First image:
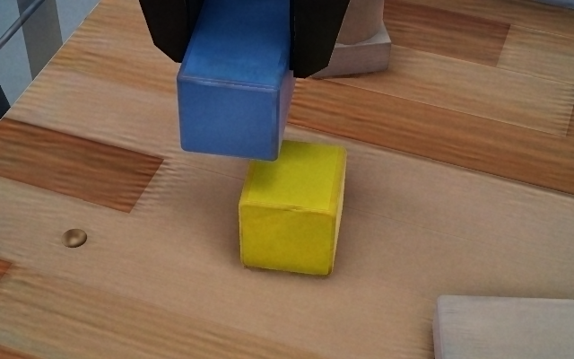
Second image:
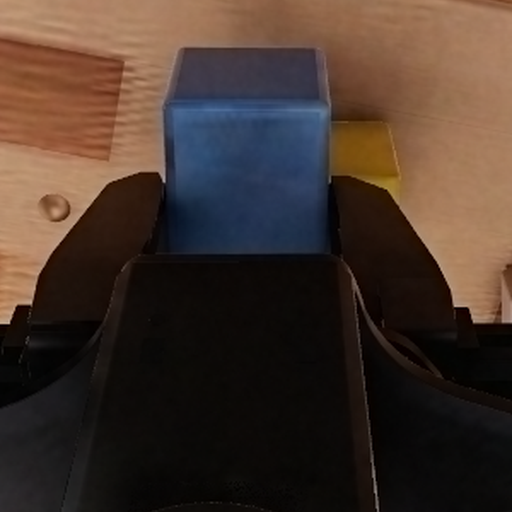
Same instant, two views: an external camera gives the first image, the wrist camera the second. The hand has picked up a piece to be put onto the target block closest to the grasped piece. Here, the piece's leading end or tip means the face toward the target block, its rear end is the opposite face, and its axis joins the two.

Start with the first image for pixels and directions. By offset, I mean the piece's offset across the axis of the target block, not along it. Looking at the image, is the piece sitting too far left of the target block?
Yes

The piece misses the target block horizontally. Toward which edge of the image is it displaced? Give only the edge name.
left

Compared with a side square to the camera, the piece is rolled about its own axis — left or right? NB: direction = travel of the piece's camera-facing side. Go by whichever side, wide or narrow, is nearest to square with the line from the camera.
Left

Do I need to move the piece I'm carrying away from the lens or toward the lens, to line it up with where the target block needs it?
I need to move it toward the lens.

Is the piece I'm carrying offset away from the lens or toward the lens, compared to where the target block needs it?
It's offset away from the lens.

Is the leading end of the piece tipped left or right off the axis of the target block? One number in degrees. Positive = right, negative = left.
-1

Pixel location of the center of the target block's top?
(294, 172)

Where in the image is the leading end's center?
(246, 93)

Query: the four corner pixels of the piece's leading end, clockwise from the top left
(219, 31), (305, 40), (277, 164), (179, 152)

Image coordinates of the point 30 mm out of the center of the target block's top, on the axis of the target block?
(296, 98)

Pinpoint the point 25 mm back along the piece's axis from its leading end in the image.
(246, 28)

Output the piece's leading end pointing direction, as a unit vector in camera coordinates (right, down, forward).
[-0.02, 0.71, 0.70]

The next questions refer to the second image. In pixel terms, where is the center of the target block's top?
(333, 234)

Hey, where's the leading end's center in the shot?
(251, 180)

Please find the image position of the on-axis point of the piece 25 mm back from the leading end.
(247, 244)

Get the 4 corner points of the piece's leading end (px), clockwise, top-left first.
(175, 44), (324, 45), (317, 300), (185, 300)

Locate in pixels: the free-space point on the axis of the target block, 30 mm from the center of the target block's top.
(339, 313)

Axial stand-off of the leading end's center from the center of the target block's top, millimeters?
12 mm

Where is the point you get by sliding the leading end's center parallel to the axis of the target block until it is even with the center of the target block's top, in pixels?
(252, 153)

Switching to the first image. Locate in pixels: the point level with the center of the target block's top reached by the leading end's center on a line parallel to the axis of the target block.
(247, 122)

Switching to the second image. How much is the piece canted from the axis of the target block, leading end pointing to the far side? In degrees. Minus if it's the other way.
0

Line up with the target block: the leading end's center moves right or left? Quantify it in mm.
Right, 18 mm

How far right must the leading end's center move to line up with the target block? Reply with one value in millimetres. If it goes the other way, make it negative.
18
